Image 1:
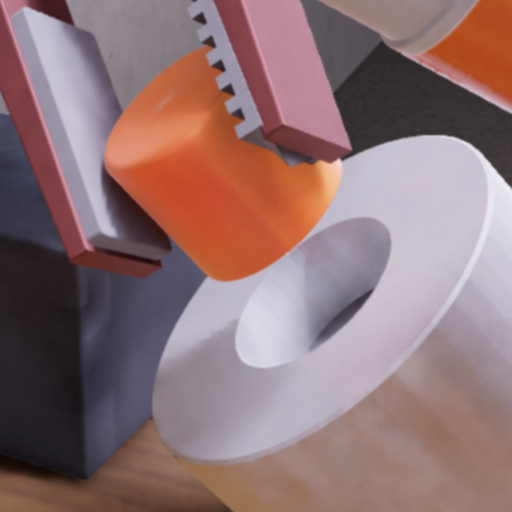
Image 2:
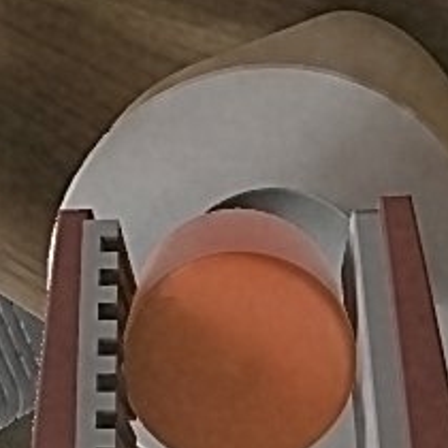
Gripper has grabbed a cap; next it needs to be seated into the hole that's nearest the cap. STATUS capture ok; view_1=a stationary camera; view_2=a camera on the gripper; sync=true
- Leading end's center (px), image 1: [271, 213]
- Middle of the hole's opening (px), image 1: [311, 290]
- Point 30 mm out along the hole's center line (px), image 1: [191, 165]
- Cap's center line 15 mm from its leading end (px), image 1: [209, 148]
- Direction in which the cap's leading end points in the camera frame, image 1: [0.65, 0.64, 0.42]
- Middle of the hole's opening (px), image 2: [272, 288]
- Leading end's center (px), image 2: [236, 306]
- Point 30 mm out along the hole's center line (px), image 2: [286, 357]
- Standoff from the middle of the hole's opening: 17.1 mm
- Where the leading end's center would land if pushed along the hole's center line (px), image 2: [234, 271]
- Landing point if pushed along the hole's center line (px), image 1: [339, 285]
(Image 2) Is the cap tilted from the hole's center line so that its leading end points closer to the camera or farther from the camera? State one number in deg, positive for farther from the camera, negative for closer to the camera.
1
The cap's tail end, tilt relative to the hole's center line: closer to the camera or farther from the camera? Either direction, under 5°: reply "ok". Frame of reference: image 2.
ok
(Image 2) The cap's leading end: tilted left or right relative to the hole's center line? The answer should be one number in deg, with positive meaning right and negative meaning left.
1
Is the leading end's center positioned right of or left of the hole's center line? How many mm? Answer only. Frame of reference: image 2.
5.4 mm left
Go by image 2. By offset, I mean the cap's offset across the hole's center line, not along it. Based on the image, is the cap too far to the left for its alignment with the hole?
Yes
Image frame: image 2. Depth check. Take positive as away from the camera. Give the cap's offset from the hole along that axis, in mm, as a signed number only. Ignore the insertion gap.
-3.4
